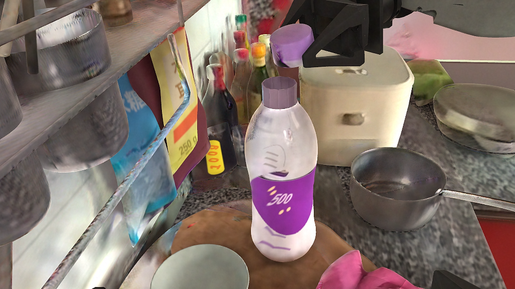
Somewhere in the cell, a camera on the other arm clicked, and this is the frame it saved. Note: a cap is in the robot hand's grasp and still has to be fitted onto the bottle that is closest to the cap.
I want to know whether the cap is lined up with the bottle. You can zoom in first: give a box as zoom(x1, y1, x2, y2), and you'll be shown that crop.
zoom(230, 0, 360, 130)
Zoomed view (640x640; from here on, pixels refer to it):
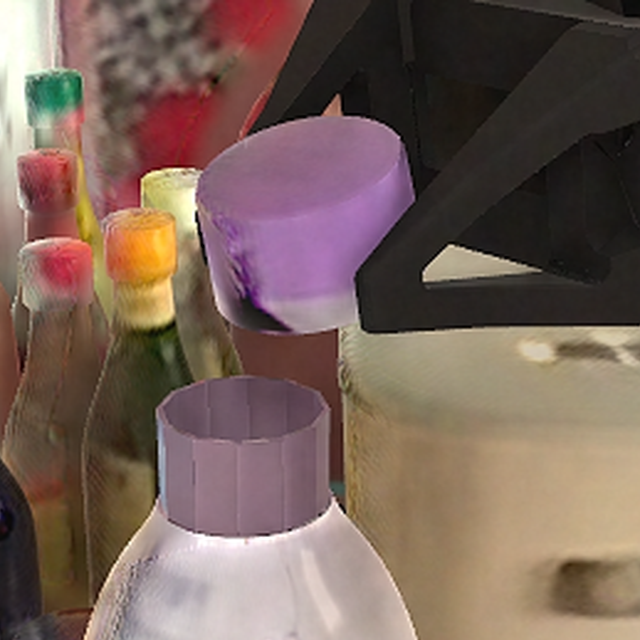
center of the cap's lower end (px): x=320, y=276
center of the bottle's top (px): x=242, y=408
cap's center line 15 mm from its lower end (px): x=308, y=217
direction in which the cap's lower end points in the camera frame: [0.25, 0.73, 0.64]
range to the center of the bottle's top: 48.9 cm
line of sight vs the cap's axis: 61°
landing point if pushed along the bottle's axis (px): x=319, y=441
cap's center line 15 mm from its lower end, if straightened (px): x=321, y=211

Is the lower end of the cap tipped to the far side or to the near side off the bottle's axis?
far side

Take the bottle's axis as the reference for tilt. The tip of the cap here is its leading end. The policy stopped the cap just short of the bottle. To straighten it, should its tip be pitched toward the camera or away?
Its tip should be pitched toward the camera.

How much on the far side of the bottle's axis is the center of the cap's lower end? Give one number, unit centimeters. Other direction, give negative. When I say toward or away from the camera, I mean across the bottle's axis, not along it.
-2.08

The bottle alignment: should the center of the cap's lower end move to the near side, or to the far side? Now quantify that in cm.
2.08 cm to the far side

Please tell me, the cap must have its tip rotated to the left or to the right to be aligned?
To the left.
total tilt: 15°
